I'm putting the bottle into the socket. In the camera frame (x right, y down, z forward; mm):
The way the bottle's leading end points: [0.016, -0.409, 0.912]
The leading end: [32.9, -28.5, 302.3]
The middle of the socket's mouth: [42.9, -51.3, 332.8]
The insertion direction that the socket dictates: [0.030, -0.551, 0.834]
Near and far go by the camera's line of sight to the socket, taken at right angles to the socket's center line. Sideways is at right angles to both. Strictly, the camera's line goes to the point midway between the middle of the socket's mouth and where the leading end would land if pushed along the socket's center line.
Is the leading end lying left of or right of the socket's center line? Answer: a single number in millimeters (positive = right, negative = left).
-9

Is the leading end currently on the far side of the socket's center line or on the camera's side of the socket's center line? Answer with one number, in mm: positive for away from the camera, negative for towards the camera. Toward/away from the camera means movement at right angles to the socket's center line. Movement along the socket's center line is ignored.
0

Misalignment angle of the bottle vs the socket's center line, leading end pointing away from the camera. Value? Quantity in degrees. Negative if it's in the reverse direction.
9

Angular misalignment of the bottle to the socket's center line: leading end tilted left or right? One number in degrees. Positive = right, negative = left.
-3
